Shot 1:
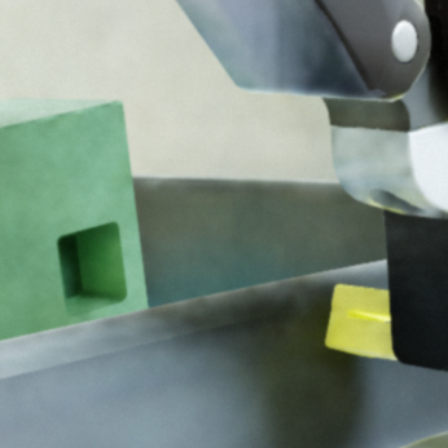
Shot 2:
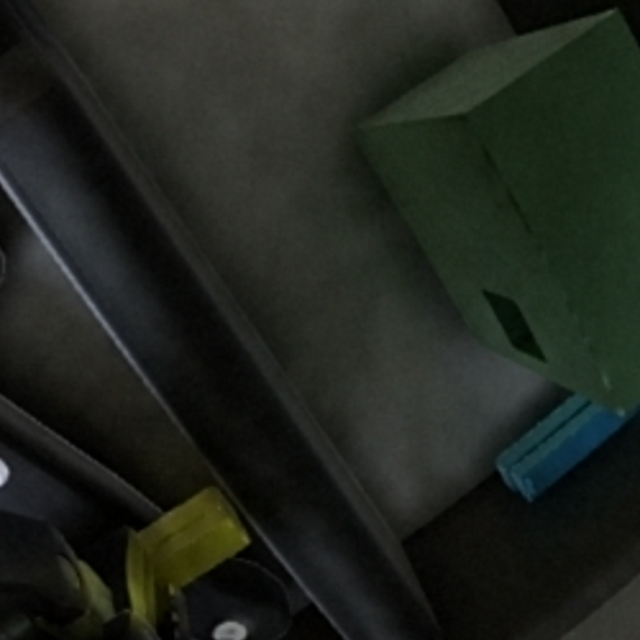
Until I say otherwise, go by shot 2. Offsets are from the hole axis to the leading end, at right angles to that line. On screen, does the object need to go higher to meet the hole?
No

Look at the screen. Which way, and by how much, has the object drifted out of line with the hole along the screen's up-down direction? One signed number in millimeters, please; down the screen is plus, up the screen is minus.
-2 mm

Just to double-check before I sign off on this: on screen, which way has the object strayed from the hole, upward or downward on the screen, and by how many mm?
Upward, 2 mm

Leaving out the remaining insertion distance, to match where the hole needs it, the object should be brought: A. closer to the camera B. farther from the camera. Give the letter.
A
